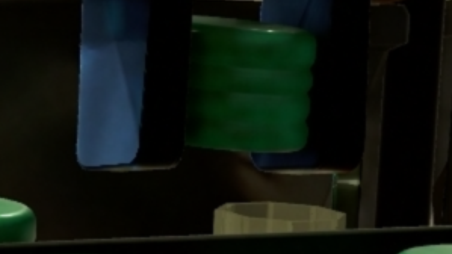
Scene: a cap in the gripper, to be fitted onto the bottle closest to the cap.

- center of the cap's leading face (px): (219, 140)
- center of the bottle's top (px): (280, 211)
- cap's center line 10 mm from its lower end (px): (226, 73)
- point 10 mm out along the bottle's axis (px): (284, 146)
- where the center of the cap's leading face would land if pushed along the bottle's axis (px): (215, 216)
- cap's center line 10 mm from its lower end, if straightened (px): (223, 73)
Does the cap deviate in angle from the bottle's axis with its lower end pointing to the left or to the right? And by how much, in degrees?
3° left
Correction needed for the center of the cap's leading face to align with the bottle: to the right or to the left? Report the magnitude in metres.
0.0097 m right
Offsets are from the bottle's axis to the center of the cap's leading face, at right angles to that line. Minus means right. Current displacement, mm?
9.7 mm
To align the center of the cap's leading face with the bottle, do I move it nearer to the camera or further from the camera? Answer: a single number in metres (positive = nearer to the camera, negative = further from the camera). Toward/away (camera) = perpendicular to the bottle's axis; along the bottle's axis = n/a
-0.0089
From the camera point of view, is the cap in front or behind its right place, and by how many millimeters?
In front, 8.9 mm
